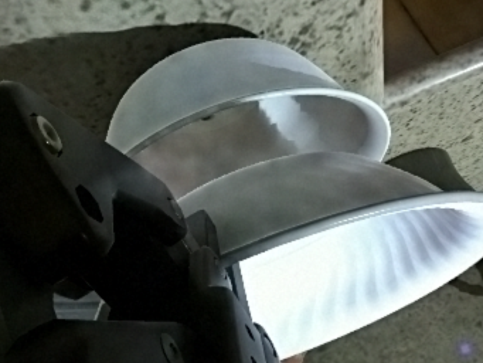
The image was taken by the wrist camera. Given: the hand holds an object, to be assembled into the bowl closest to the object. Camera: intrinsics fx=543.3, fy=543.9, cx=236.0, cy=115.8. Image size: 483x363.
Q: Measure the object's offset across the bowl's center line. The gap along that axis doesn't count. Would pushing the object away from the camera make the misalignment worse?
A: No
